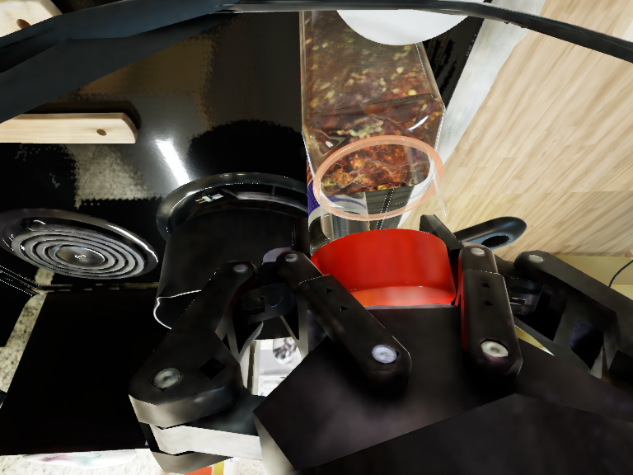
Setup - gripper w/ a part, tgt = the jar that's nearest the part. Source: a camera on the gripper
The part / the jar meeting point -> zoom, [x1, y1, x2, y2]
[150, 90, 460, 400]
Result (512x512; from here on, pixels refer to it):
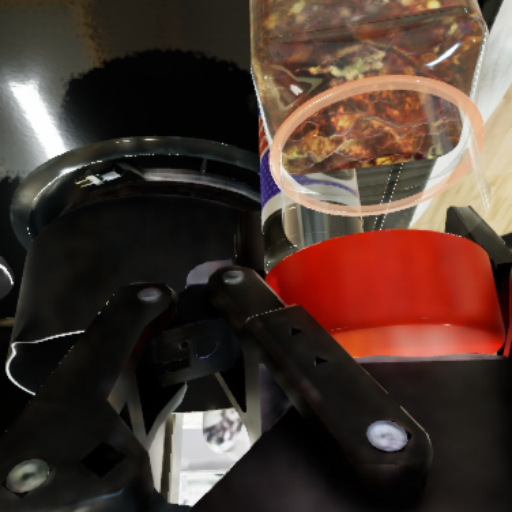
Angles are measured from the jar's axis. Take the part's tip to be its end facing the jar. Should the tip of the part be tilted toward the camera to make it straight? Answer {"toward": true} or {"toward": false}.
{"toward": false}
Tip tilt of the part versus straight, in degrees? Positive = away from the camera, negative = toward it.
-3°
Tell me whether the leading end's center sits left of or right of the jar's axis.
left
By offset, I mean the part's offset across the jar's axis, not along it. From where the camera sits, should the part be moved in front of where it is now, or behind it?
in front
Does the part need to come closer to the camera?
Yes.
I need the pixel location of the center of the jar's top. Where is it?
x=375, y=160
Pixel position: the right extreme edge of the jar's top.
x=486, y=141
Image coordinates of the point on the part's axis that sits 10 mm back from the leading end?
x=378, y=318
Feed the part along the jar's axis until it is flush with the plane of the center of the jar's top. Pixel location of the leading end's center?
x=360, y=185
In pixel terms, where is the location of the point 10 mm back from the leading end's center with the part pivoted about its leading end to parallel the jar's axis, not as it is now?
x=378, y=317
